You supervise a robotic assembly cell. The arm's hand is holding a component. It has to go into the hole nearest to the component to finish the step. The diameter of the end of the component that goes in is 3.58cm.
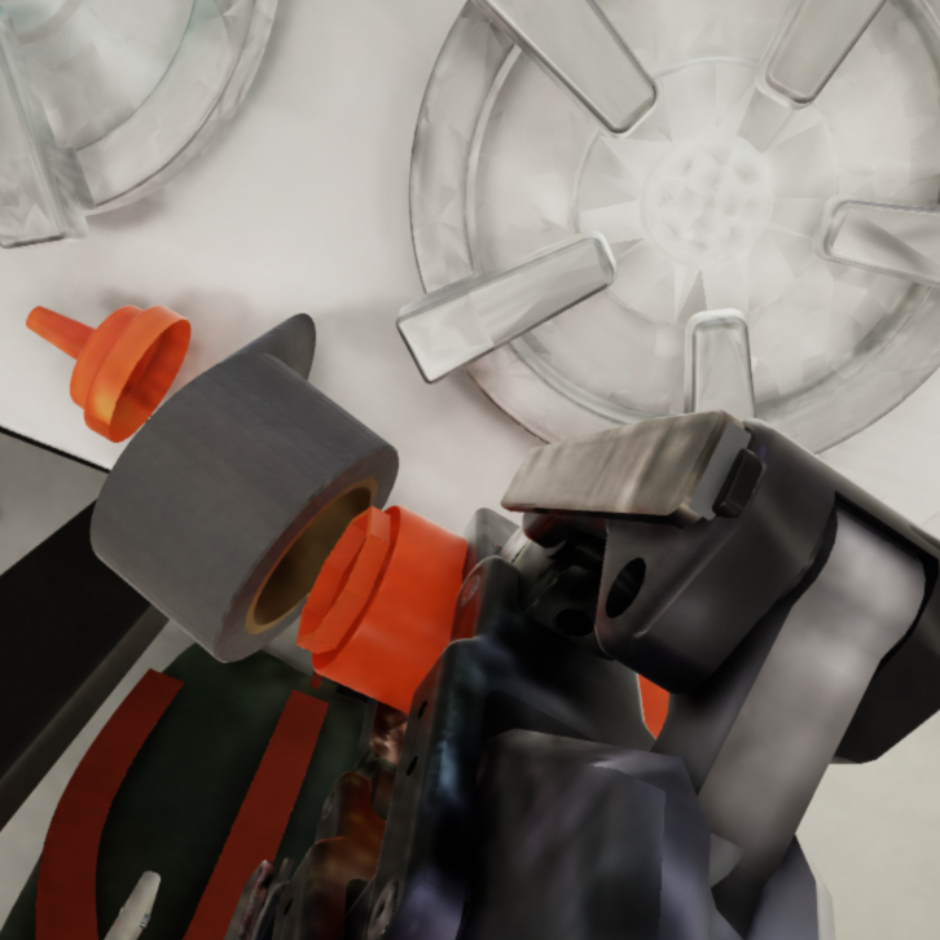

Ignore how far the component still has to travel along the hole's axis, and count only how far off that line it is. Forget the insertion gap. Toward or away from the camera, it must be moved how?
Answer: Away from the camera
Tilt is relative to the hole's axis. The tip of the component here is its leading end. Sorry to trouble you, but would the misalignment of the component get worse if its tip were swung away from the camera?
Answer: No
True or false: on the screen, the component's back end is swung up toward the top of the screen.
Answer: True
